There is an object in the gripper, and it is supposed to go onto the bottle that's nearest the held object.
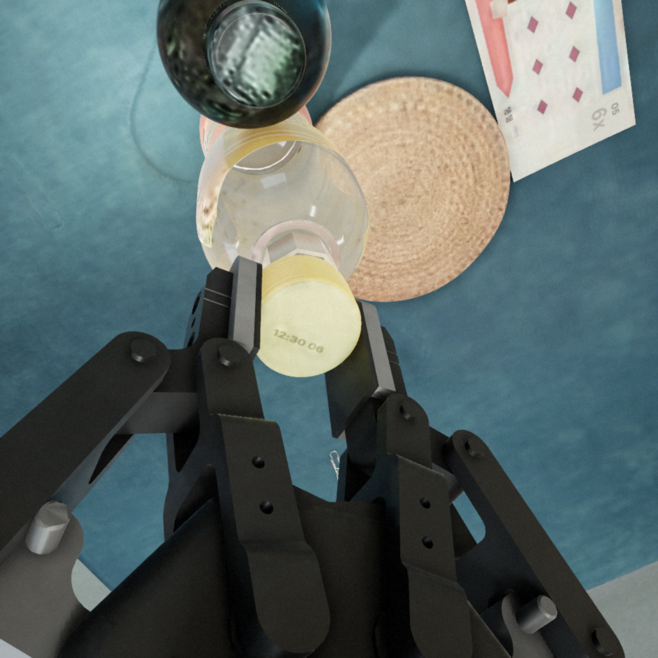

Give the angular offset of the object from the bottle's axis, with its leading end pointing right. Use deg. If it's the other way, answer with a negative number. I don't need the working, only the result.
-1.0
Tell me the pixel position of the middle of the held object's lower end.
(298, 303)
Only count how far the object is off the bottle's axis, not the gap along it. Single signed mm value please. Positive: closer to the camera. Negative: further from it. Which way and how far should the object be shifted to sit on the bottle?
-6
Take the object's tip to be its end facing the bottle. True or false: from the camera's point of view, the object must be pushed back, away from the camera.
True
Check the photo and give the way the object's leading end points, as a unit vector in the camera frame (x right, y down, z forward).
[-0.19, -0.47, 0.86]
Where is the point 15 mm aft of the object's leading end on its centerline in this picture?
(306, 327)
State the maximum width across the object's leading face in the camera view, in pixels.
105 px
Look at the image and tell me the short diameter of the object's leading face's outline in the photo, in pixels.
93 px
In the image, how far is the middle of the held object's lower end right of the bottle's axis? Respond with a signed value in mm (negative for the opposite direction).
-3
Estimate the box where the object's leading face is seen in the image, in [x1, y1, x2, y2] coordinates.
[245, 254, 349, 348]
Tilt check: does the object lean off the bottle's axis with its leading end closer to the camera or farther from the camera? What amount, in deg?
Farther, 2.5°
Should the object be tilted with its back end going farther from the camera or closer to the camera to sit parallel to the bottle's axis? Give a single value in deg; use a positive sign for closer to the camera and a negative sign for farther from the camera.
-2.5
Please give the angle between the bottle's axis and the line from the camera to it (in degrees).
28.1°
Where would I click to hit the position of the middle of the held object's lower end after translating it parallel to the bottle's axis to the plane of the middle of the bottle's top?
(288, 269)
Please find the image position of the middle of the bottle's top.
(302, 283)
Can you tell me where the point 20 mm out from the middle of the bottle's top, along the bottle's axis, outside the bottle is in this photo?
(312, 314)
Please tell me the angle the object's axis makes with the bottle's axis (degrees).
2.7°
